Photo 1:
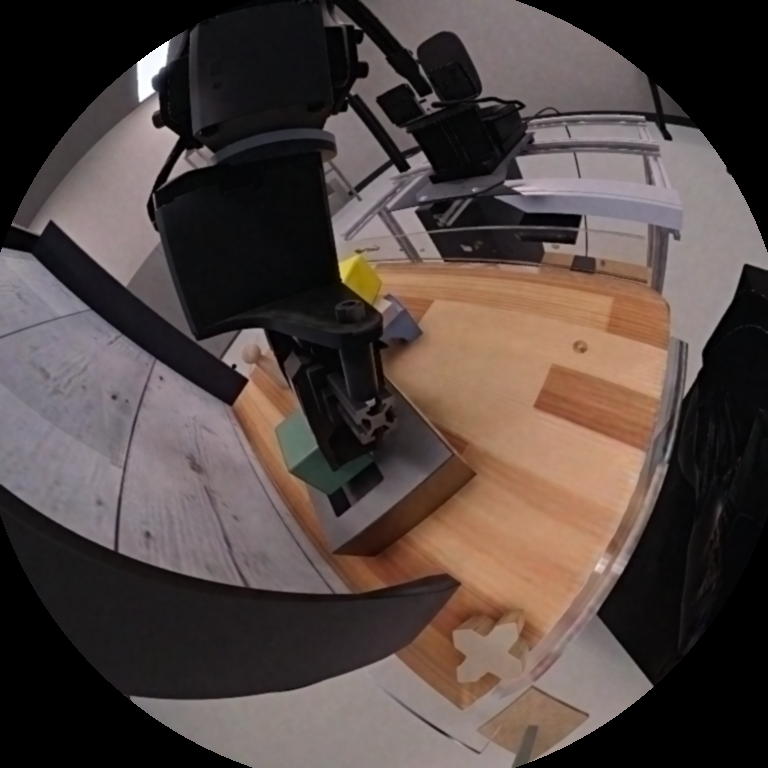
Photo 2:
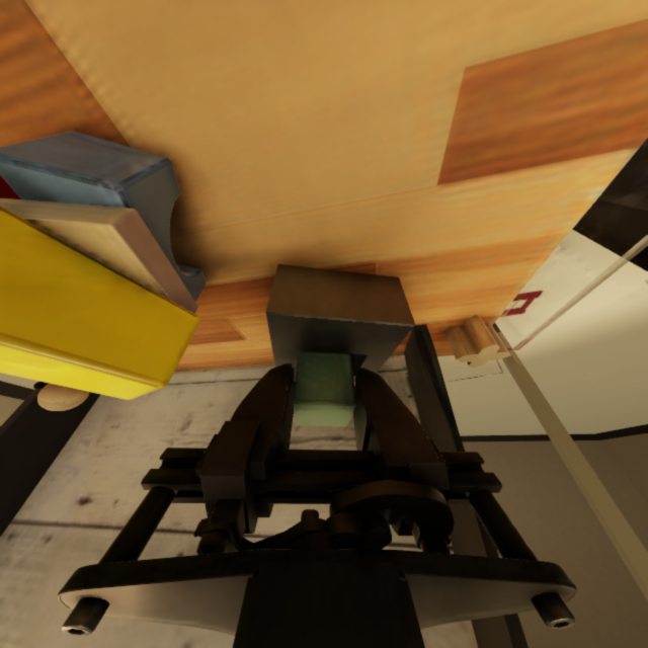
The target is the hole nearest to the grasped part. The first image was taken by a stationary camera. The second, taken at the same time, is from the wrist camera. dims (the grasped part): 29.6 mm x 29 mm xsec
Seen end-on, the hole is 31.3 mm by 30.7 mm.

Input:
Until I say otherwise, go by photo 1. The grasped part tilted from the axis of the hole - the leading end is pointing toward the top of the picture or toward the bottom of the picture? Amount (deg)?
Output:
8 degrees down
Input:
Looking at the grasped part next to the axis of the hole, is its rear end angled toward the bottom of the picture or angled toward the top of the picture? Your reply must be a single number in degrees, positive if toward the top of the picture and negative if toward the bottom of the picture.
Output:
+8
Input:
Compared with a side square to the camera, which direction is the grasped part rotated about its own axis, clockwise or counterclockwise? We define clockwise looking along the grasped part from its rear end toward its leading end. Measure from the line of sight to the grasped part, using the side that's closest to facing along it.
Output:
Clockwise
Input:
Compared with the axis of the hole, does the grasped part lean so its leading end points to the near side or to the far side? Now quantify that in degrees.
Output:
4 degrees to the far side
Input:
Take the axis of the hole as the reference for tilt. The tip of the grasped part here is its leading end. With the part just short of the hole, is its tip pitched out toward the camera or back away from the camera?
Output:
Back away from the camera
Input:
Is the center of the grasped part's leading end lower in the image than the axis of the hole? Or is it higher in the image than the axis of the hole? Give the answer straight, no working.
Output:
Higher
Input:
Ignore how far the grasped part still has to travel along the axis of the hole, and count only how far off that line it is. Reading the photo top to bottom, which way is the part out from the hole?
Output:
Toward the top
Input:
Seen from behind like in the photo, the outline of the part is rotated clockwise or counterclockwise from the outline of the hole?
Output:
counterclockwise
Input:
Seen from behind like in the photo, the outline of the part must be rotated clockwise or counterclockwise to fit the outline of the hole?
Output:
clockwise
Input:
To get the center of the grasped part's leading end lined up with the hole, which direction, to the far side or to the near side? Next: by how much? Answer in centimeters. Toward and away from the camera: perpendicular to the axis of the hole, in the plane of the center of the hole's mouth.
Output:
0.65 cm to the near side
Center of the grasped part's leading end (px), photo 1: (340, 458)
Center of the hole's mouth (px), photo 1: (347, 474)
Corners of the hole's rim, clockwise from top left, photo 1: (316, 470), (357, 433), (384, 478), (337, 518)
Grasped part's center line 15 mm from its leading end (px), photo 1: (323, 444)
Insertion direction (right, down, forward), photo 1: [0.53, 0.50, 0.68]
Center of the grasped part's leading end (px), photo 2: (323, 366)
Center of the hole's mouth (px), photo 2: (336, 365)
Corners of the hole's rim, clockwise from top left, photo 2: (313, 351), (368, 355), (354, 376), (310, 373)
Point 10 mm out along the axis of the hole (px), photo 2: (337, 380)
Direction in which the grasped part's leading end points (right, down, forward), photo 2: [0.00, -0.69, 0.72]
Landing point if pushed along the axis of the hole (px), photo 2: (323, 362)
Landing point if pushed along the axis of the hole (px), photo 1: (343, 459)
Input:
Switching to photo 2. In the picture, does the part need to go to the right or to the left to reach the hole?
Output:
It needs to go to the right.
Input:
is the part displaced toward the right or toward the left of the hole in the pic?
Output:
toward the left
